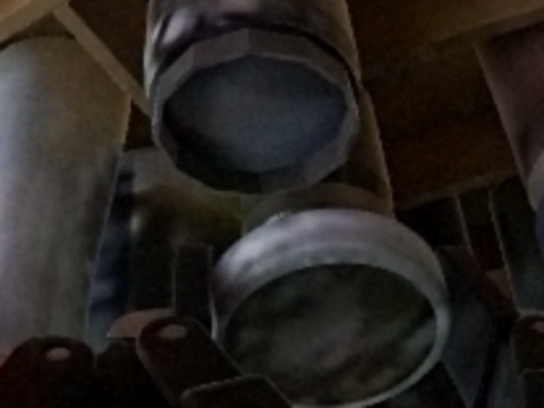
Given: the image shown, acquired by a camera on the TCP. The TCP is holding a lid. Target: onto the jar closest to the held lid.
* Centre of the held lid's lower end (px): (324, 302)
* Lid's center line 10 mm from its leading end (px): (329, 335)
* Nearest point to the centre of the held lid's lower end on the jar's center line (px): (262, 257)
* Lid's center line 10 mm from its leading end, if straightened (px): (328, 340)
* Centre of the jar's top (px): (255, 131)
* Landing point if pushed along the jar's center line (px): (311, 179)
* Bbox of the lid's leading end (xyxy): [204, 206, 442, 377]
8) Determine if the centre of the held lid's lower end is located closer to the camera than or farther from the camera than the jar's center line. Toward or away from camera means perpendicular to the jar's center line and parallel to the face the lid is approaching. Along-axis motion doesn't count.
Farther
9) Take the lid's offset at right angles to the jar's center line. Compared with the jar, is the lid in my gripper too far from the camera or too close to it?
It's too far from the camera.
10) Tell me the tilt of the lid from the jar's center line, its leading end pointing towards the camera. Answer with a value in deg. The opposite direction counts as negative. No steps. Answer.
-11
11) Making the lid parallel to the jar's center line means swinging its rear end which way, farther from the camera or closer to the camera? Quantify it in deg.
11 degrees farther
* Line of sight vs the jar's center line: 44 degrees
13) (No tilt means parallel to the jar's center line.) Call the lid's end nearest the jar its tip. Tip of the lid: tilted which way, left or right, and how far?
2° to the left
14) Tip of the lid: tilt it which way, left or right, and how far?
2° to the right
